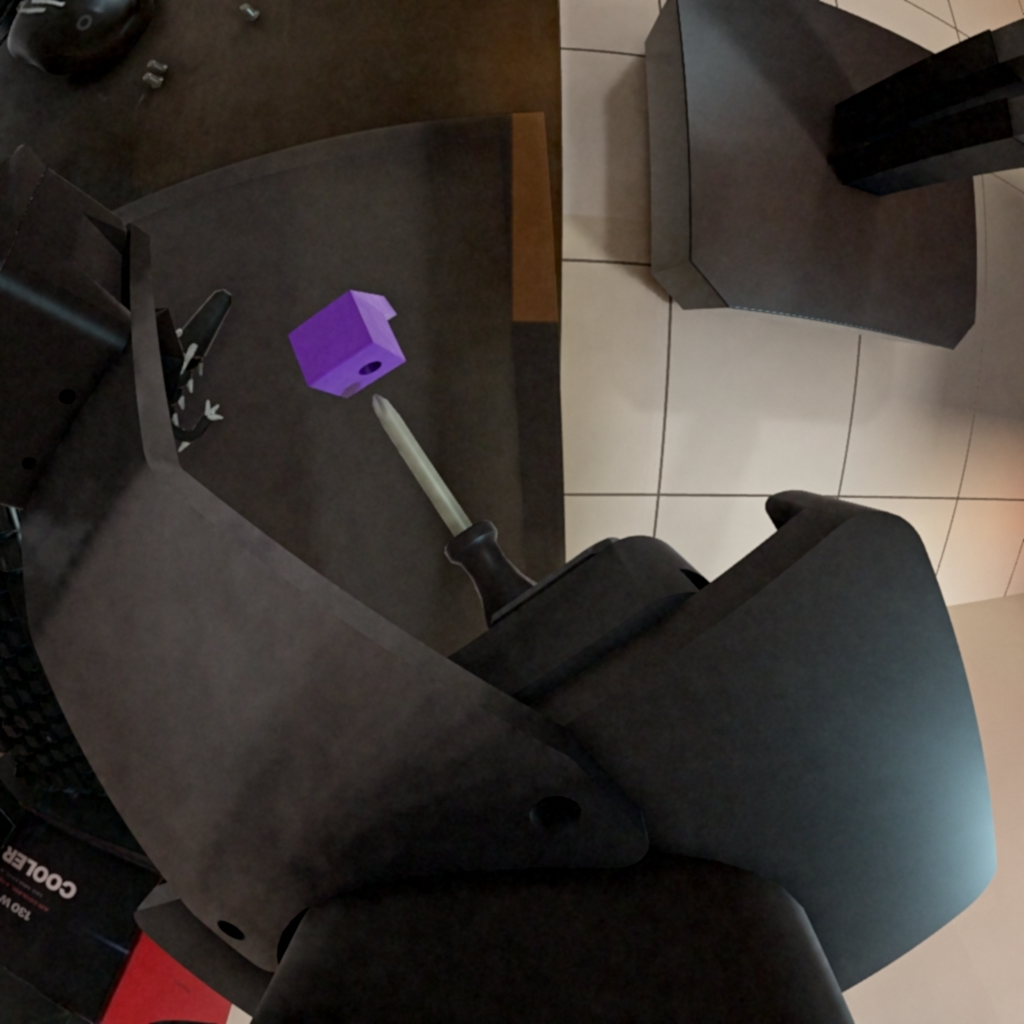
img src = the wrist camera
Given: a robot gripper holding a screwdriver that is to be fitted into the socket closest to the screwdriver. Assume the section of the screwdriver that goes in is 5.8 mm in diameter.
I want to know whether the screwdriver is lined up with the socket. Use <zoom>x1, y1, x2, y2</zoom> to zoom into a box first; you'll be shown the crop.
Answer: <zoom>300, 340, 450, 490</zoom>
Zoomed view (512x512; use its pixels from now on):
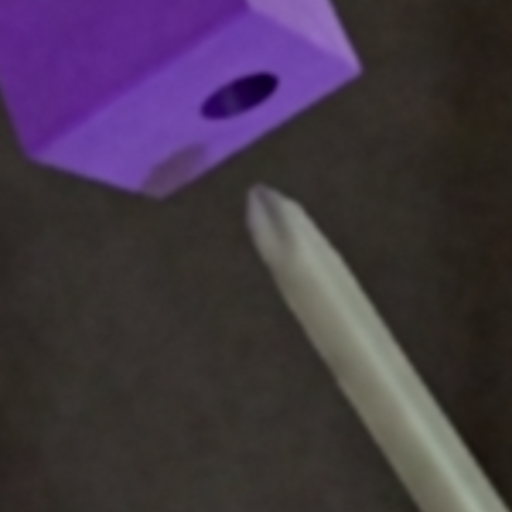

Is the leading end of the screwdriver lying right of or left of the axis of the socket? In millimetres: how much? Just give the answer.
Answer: Left, 2 mm

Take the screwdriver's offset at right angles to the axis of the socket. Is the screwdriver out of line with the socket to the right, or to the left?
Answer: left

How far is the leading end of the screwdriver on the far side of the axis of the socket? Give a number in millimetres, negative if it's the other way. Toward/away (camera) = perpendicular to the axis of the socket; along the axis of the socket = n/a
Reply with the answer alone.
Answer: +1

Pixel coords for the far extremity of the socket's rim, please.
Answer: [246, 112]

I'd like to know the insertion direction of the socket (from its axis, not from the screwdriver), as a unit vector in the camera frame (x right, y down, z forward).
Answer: [-0.44, -0.90, 0.04]

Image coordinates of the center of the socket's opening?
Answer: [239, 96]

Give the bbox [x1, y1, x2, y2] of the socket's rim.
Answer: [199, 72, 278, 120]

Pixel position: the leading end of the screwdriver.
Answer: [255, 190]

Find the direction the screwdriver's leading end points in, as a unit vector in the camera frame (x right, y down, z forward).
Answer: [-0.56, -0.80, 0.20]

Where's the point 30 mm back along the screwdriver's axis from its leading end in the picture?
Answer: [424, 449]

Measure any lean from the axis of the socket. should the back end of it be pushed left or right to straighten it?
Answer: left

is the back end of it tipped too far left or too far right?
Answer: right

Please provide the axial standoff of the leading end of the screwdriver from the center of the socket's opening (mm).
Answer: 9 mm

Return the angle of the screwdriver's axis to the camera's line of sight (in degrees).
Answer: 59°

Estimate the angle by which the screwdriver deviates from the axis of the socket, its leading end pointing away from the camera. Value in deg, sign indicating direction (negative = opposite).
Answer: +10

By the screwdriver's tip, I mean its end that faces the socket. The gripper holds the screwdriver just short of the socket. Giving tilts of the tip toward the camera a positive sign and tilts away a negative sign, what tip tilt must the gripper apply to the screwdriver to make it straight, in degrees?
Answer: +10°

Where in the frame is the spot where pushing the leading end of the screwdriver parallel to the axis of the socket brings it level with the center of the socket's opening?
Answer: [220, 110]
